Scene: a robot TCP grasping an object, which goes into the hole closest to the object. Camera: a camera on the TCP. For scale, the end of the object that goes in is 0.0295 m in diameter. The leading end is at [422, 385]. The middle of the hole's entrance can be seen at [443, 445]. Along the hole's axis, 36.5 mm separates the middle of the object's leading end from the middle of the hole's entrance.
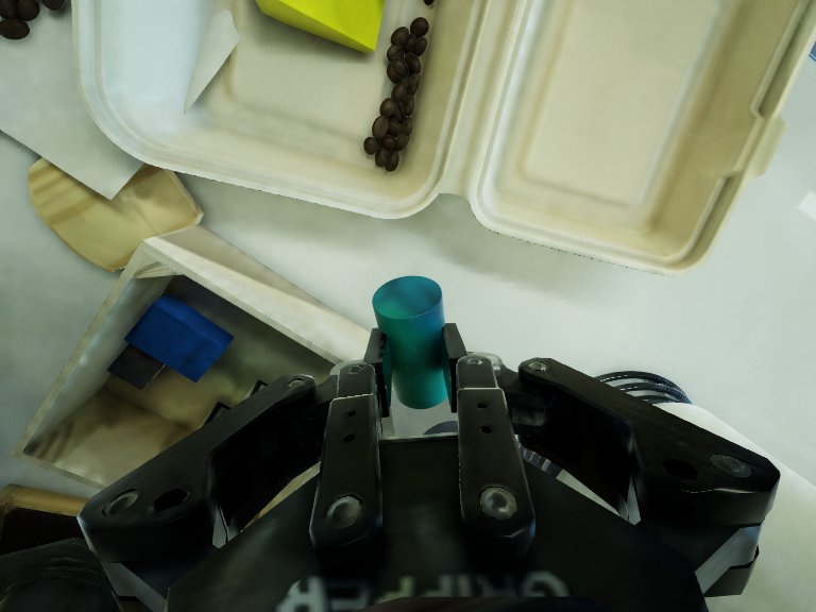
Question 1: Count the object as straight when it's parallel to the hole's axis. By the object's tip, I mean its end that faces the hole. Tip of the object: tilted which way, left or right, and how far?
11° to the left
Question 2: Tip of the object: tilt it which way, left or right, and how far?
11° to the right
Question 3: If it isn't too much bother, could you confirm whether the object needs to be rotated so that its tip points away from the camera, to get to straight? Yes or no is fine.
No
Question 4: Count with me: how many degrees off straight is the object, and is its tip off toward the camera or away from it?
20 degrees, away from the camera.
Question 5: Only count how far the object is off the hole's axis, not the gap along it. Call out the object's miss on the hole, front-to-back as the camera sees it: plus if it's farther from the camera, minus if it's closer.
+4.0 mm
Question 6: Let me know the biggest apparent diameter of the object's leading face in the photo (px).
57
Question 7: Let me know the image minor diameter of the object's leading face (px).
45
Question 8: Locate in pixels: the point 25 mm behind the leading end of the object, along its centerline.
[416, 351]
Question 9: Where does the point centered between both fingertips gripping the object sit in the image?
[415, 345]
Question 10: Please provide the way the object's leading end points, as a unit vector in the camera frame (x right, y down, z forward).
[0.14, 0.78, 0.62]
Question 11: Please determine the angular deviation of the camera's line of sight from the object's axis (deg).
39
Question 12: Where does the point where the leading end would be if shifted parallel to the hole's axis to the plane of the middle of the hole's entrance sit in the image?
[448, 436]
